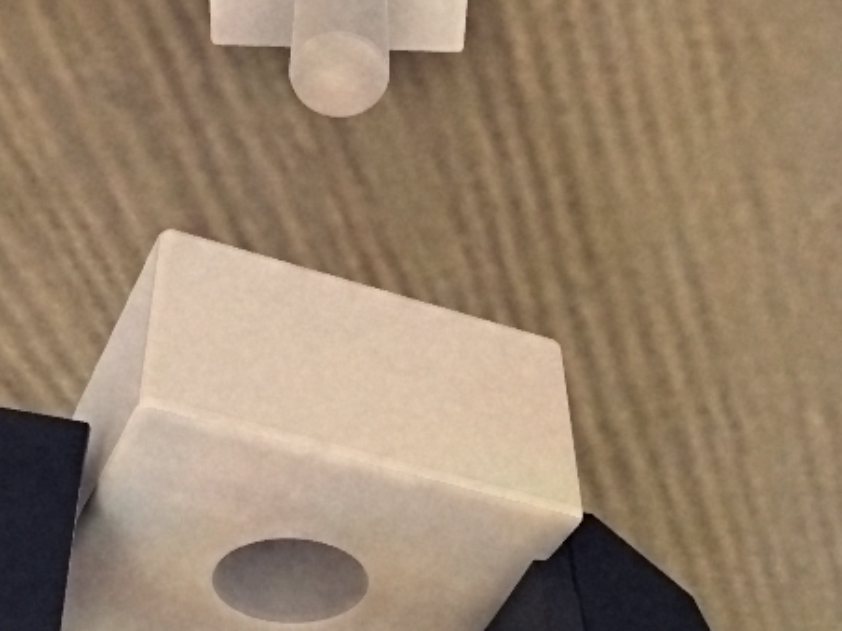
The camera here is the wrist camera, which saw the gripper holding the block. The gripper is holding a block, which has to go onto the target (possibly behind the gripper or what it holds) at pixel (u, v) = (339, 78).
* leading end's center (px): [294, 405]
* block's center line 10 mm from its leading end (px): [290, 519]
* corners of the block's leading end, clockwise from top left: [157, 220], [569, 337], [402, 550], [47, 466]
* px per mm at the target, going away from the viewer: 9.6
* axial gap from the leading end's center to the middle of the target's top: 36 mm
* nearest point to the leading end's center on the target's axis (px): [333, 324]
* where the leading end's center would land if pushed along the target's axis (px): [309, 148]

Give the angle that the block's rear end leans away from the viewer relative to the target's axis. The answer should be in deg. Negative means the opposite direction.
10

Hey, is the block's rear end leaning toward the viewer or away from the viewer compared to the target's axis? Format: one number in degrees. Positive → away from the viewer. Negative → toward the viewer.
10

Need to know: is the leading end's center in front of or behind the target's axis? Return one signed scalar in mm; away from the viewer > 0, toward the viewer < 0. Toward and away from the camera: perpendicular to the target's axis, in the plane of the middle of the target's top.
8

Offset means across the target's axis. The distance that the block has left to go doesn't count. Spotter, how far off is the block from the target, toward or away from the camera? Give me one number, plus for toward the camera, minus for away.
-8 mm

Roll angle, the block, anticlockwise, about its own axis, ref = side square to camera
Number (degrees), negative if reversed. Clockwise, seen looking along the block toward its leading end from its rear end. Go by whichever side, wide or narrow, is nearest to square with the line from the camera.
-20
